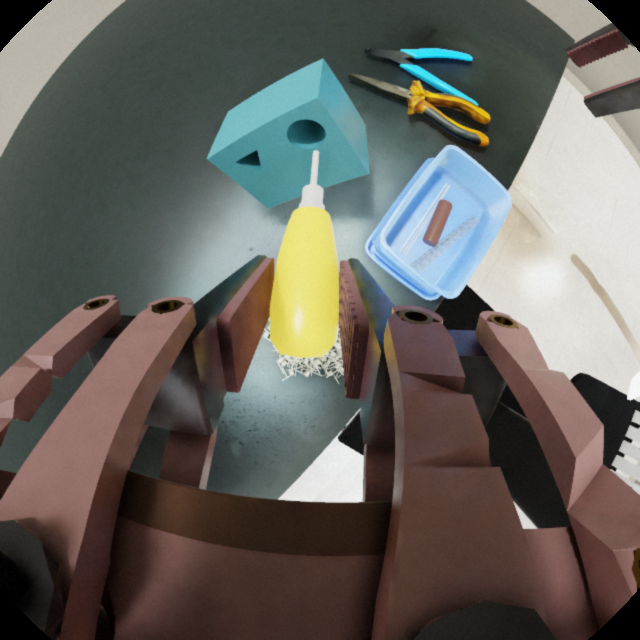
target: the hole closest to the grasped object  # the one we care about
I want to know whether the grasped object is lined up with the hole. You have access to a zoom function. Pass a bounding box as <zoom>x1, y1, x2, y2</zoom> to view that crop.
<zoom>210, 90, 420, 300</zoom>
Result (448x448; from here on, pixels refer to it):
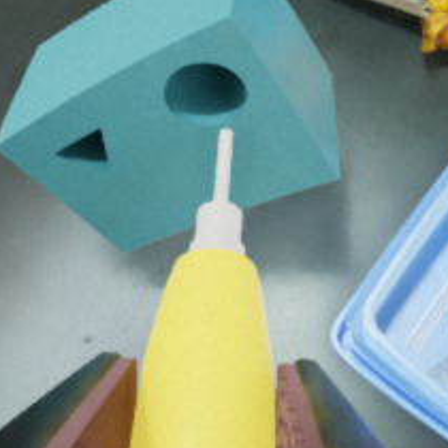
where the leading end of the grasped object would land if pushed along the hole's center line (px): (230,89)
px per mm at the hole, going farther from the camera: 3.0
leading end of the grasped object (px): (226,133)
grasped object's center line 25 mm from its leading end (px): (219,217)
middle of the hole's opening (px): (205,95)
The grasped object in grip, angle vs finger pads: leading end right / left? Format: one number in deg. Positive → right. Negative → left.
0
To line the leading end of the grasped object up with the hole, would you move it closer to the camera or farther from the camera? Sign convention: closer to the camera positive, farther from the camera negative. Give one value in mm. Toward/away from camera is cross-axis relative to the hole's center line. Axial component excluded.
-2.8
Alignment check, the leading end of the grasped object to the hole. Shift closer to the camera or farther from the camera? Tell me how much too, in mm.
2.8 mm farther
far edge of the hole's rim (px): (202,125)
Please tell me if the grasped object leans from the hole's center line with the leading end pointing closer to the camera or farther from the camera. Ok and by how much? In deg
5° closer
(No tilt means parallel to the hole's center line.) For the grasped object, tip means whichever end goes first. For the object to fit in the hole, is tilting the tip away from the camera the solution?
Yes
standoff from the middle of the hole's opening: 17.6 mm
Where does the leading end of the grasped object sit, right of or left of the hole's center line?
right
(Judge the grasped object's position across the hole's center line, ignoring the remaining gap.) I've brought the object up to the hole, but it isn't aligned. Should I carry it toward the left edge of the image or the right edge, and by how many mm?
The left edge, 6.0 mm
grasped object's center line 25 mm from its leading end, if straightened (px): (218,210)
